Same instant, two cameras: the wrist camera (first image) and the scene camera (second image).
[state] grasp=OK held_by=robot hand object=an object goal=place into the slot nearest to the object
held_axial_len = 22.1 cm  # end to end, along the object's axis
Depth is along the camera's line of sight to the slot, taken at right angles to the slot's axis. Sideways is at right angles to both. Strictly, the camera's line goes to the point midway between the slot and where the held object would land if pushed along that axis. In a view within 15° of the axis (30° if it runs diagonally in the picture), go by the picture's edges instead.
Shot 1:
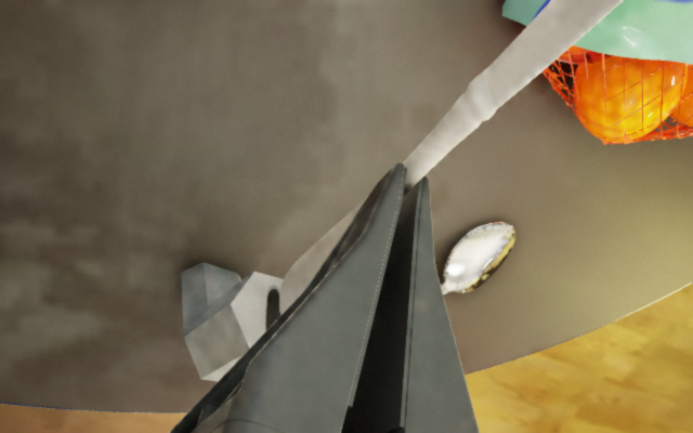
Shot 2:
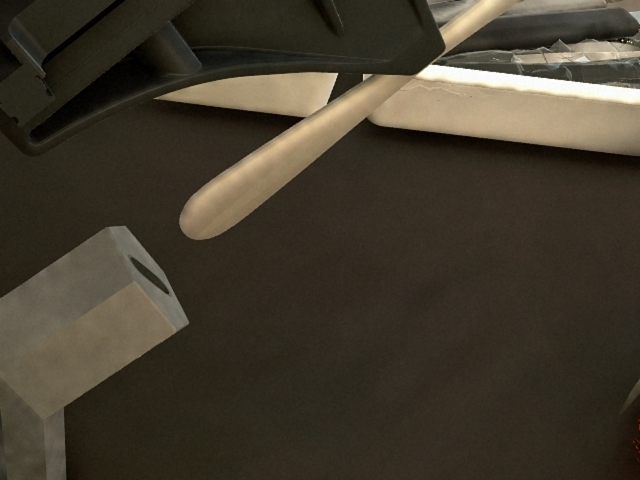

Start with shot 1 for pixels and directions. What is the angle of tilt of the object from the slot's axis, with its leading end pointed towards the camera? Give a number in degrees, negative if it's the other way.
-2

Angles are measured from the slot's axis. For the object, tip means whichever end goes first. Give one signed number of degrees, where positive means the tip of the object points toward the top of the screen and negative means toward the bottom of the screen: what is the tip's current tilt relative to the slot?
-8

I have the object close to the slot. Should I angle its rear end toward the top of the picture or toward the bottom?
Bottom

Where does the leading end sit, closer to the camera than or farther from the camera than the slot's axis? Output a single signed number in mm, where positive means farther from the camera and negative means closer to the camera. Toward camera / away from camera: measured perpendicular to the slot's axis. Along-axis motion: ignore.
-5

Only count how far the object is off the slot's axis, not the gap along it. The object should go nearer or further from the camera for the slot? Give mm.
Further, 5 mm.

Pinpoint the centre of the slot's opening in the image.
(273, 314)

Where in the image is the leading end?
(282, 304)

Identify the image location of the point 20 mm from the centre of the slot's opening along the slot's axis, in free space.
(300, 296)

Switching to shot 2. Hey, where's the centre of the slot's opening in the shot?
(150, 276)

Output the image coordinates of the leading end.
(183, 232)

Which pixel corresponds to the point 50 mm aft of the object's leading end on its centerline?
(331, 123)

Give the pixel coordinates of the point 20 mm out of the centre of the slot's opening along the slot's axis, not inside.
(211, 235)

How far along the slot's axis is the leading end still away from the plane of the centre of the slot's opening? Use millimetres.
14 mm

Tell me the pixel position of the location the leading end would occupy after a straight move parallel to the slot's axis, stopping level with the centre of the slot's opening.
(140, 261)

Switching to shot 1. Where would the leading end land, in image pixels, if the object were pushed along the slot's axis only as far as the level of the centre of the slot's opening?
(263, 316)
